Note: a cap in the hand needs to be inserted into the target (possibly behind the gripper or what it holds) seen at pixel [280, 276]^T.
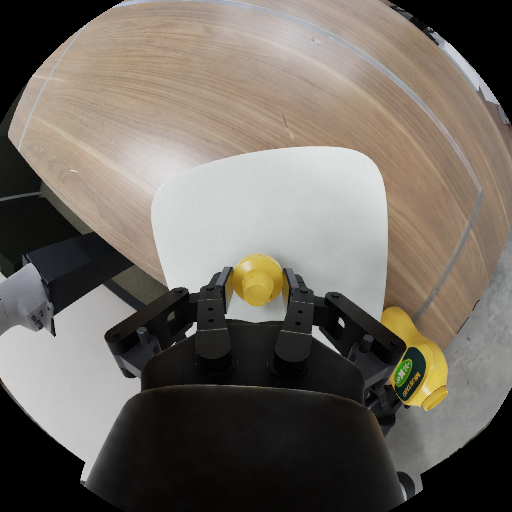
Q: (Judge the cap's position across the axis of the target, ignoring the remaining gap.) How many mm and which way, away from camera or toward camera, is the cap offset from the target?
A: 3.7 mm toward the camera.
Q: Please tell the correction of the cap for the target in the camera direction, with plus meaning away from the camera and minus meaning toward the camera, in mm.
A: +3.7 mm
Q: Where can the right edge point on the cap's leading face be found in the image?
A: (282, 274)
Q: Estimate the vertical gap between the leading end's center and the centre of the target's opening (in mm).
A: 5.9 mm
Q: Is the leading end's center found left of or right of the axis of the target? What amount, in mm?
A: Left, 19.2 mm
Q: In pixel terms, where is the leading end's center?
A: (258, 276)
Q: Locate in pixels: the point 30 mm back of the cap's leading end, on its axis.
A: (257, 294)
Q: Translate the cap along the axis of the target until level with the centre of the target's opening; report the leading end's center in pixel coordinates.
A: (258, 274)
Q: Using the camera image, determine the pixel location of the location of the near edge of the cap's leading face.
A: (255, 253)
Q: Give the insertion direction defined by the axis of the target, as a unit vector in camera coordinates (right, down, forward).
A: [0.04, -0.28, 0.96]
